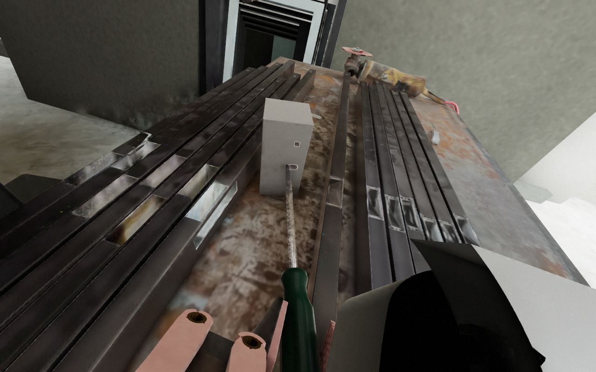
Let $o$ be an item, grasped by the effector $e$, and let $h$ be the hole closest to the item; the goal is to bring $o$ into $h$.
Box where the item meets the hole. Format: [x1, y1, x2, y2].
[250, 120, 350, 220]
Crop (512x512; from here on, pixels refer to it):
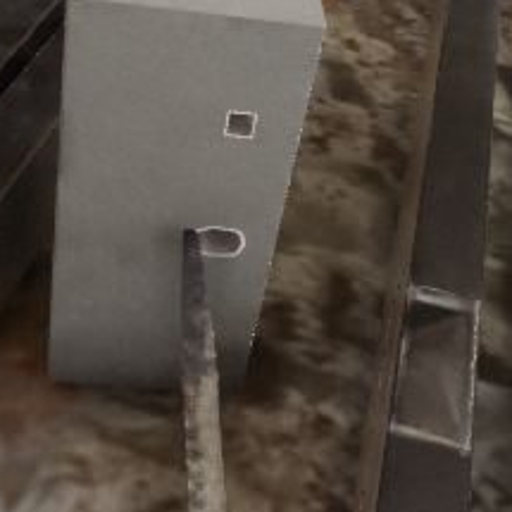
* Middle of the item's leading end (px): (190, 230)
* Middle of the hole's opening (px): (218, 241)
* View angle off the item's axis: 37°
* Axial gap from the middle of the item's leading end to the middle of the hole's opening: 0.7 mm
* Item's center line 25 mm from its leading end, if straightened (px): (193, 307)
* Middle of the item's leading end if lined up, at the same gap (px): (218, 243)
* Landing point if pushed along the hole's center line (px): (190, 228)
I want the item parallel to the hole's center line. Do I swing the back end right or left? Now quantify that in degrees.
Left, 1°
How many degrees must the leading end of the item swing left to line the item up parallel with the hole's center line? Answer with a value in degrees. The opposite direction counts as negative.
-1
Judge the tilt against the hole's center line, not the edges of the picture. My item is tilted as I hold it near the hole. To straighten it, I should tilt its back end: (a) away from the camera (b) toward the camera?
a
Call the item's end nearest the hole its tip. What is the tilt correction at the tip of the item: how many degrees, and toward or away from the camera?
2° toward the camera
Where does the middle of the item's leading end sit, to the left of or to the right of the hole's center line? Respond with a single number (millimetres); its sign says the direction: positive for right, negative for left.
-6.1
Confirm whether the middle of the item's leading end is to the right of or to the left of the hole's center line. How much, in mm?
Left, 6.1 mm
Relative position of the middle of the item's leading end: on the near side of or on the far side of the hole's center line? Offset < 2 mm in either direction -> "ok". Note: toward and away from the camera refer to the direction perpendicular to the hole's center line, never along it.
Near side
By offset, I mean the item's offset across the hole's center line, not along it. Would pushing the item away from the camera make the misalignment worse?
No
